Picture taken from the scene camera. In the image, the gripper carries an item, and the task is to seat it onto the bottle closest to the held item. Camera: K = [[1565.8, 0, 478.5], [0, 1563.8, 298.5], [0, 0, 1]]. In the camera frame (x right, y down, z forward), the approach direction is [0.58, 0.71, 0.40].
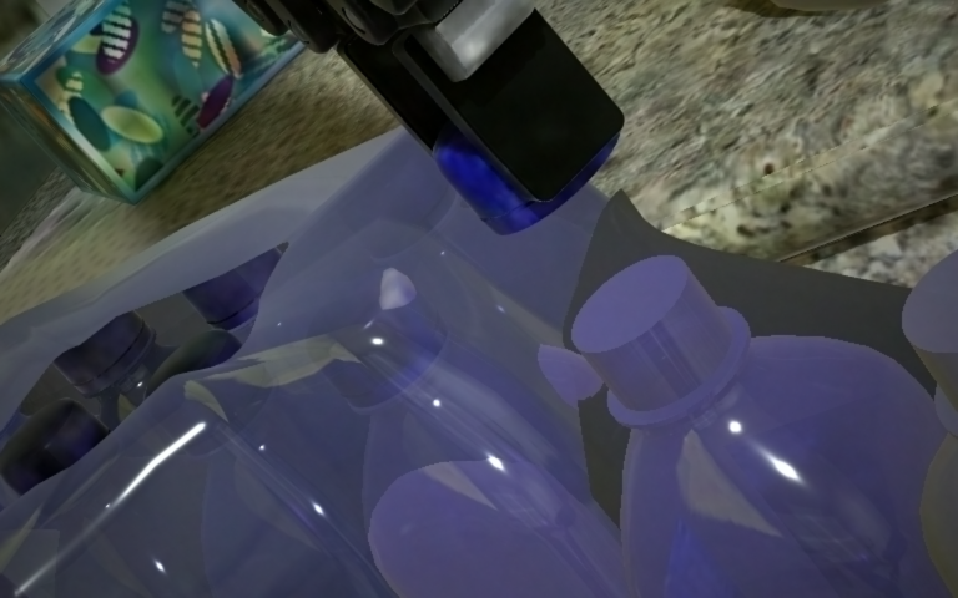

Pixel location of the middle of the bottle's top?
(628, 302)
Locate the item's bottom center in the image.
(555, 175)
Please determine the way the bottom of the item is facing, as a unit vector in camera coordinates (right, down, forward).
[0.65, 0.69, 0.33]
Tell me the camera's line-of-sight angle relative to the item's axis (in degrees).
72
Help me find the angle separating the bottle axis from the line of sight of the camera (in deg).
63
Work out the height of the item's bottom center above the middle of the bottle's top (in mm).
28.1
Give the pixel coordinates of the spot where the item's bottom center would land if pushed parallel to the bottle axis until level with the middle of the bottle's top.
(638, 285)
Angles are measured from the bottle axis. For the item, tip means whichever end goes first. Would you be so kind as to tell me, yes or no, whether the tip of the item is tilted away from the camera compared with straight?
No
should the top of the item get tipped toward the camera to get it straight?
yes
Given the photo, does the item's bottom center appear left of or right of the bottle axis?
right
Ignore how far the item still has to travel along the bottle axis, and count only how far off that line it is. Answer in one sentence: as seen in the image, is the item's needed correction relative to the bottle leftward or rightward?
Its needed correction is leftward.
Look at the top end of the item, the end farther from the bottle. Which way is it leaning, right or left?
Left
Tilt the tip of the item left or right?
Left
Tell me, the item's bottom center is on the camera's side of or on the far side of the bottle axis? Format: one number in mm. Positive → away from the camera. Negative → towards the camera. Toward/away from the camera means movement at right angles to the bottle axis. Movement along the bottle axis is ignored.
3.4
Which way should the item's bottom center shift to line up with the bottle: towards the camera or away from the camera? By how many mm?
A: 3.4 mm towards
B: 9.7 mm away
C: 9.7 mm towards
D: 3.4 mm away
A
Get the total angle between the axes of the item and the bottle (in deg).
6
